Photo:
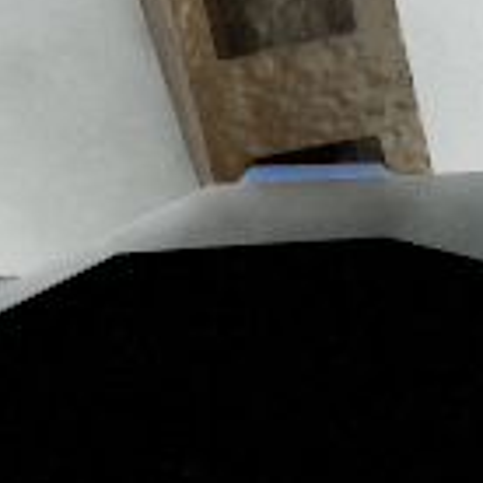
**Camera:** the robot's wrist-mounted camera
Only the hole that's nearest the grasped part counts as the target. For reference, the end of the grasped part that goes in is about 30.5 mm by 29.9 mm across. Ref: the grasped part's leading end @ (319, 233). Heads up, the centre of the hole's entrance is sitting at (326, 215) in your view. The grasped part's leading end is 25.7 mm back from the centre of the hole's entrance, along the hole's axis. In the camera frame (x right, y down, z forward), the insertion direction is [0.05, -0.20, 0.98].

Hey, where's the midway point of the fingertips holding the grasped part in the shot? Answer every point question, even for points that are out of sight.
(320, 261)

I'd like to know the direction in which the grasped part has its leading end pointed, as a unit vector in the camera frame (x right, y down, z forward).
[-0.03, -0.10, 0.99]

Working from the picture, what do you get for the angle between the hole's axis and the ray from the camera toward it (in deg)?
13

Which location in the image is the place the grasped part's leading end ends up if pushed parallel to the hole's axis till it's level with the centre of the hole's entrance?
(328, 208)

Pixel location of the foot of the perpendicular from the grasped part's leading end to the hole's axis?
(317, 240)

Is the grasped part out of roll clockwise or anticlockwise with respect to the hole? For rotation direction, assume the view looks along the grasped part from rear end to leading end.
clockwise

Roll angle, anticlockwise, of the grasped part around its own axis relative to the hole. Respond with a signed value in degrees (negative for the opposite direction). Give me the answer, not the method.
-10

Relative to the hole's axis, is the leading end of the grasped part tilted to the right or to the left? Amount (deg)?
Can't tell exactly from this view: somewhere between 11° left and 18° right. I'd look again from closer, or from another side.

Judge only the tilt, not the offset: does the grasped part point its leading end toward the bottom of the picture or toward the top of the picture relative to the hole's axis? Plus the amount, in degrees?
Can't tell exactly from this view: probably between 5° up and 24° down. A closer look or another angle would help.

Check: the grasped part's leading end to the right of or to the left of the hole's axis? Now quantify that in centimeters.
0.05 cm right

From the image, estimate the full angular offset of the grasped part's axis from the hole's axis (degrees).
7
